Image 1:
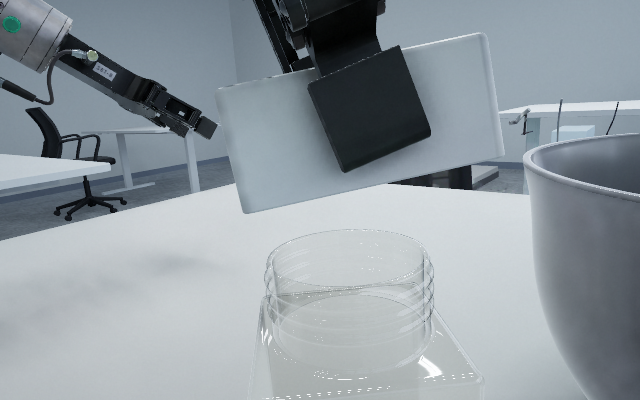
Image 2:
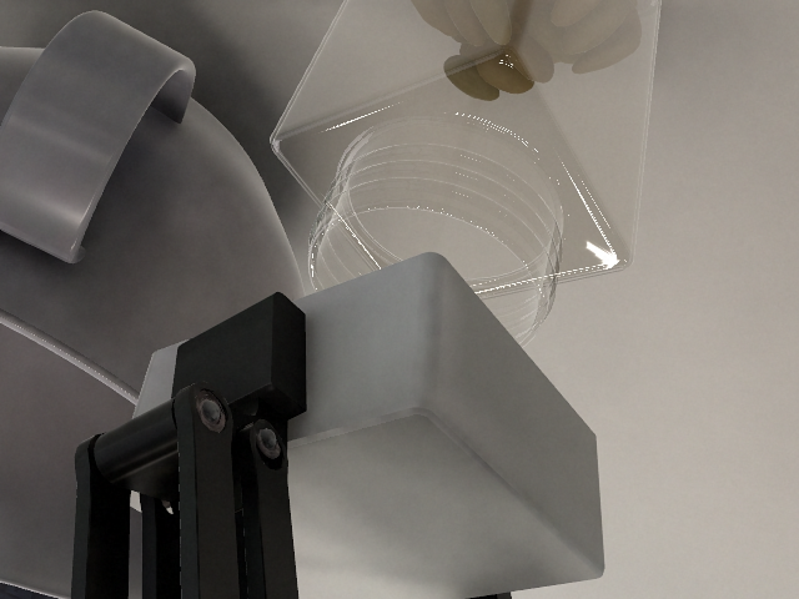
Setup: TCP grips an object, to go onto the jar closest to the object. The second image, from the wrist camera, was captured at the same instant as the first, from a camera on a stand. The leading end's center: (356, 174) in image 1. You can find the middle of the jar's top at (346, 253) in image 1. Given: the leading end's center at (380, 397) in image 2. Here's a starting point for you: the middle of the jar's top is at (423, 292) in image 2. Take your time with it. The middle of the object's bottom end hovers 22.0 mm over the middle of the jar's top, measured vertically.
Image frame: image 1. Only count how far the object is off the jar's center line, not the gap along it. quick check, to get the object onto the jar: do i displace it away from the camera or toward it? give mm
toward the camera, 2 mm
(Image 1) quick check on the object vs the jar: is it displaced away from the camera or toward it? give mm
away from the camera, 2 mm
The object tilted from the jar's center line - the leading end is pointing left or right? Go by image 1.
Right
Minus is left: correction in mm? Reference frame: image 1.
-4 mm
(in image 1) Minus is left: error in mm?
4 mm
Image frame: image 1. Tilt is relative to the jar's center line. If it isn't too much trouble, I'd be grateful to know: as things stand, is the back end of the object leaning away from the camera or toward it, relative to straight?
Away
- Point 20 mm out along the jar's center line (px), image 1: (343, 184)
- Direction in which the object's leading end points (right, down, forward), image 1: [0.21, 0.97, 0.15]
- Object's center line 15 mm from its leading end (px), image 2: (371, 474)
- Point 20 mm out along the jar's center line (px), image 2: (397, 379)
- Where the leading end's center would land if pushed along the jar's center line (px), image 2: (410, 302)
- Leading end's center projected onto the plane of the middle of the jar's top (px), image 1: (360, 250)
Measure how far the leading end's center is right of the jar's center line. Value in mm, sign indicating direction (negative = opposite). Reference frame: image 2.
-2
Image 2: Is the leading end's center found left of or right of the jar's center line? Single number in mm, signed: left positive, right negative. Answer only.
2
